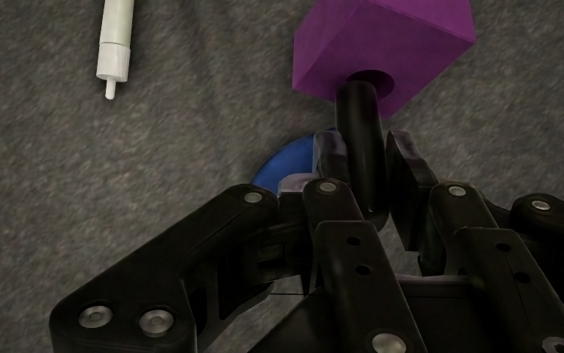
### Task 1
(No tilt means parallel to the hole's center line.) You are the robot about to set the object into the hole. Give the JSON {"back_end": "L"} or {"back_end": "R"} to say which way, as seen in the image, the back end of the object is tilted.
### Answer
{"back_end": "R"}
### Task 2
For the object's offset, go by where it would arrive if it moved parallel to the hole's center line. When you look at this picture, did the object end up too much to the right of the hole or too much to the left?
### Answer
left
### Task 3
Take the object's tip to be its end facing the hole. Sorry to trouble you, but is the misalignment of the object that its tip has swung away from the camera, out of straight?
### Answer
No
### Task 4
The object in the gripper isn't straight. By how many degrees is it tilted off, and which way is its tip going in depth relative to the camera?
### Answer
2°, tip toward the camera
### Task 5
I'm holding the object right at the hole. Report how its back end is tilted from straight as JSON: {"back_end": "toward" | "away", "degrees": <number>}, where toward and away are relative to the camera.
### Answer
{"back_end": "away", "degrees": 2}
